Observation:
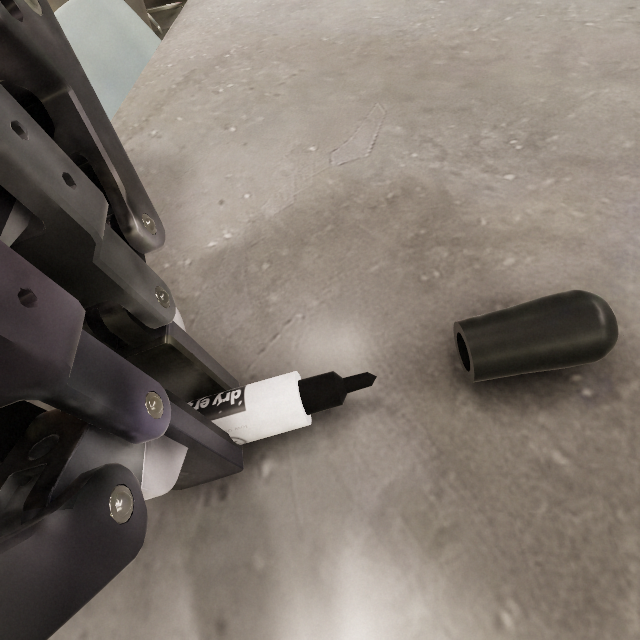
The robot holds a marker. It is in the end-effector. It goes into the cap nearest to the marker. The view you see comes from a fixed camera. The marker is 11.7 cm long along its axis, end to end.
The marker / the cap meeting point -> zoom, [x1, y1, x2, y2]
[260, 210, 520, 470]
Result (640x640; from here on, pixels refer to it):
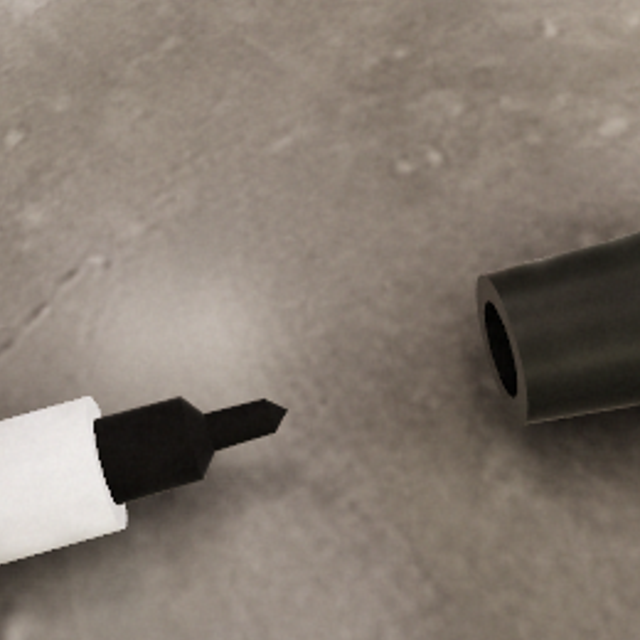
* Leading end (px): (287, 410)
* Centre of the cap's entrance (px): (500, 349)
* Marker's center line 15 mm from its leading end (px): (158, 447)
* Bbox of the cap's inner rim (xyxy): [484, 300, 517, 398]
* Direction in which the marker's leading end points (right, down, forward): [0.96, -0.28, -0.06]
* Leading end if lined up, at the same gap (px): (284, 396)
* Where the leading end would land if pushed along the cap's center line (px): (501, 363)
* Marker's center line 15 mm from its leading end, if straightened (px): (156, 438)
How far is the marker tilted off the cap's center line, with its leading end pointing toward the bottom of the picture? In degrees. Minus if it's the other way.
-3.4
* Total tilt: 4.4°
